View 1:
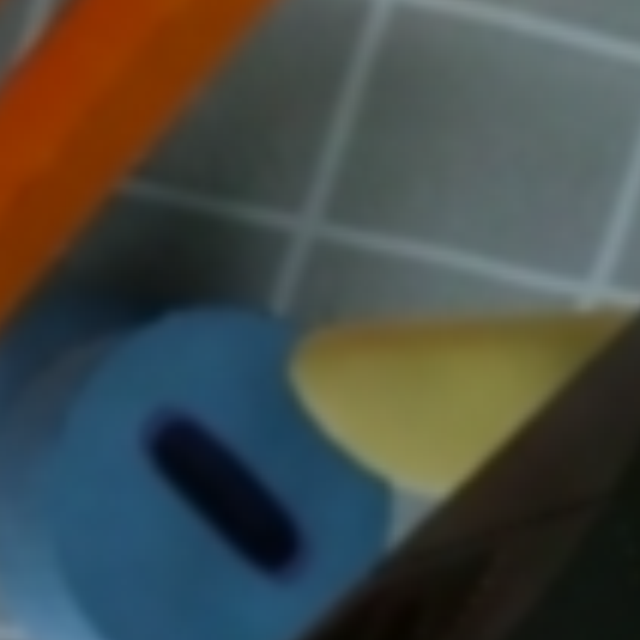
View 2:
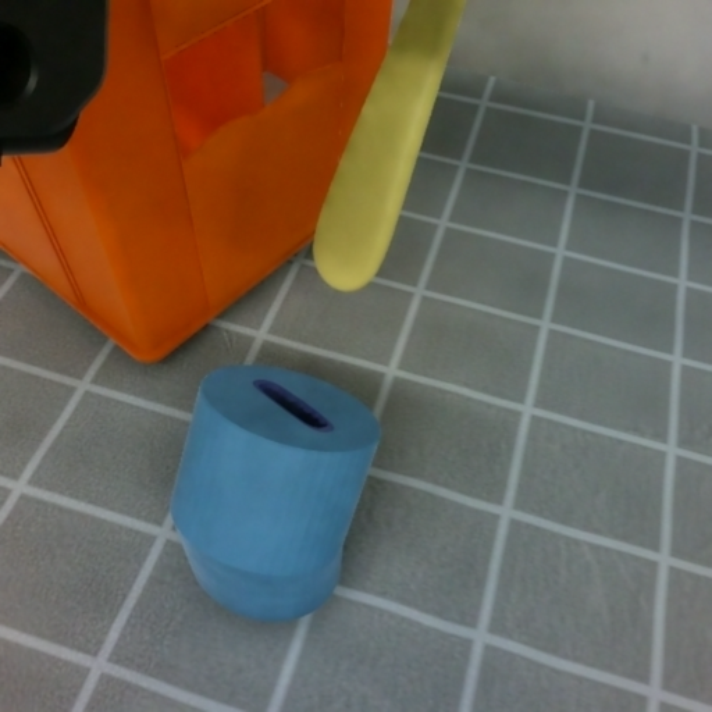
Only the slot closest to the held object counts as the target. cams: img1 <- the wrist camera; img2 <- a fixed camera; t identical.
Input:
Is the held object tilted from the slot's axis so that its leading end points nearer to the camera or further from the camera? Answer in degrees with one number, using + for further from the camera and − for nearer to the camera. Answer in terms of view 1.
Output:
-3
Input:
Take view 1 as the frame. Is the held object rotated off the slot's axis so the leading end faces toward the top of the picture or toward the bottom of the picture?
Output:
Up
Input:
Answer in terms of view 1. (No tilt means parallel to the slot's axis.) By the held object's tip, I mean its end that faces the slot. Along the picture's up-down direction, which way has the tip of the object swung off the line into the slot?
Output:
Upward
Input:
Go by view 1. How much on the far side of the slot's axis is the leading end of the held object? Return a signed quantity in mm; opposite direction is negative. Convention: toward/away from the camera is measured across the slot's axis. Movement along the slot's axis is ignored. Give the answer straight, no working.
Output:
2.2
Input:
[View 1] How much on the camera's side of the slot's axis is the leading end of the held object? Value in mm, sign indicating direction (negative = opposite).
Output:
-2.2
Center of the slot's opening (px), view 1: (227, 493)
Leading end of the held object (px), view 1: (330, 416)
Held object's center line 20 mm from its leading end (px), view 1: (416, 405)
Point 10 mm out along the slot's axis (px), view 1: (256, 490)
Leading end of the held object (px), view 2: (333, 287)
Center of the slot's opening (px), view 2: (292, 404)
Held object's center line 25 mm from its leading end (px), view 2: (368, 190)
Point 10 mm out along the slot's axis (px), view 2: (303, 368)
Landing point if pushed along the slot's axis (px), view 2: (300, 395)
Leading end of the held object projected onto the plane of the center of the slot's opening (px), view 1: (235, 435)
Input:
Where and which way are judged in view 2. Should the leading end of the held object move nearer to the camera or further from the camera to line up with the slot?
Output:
Nearer
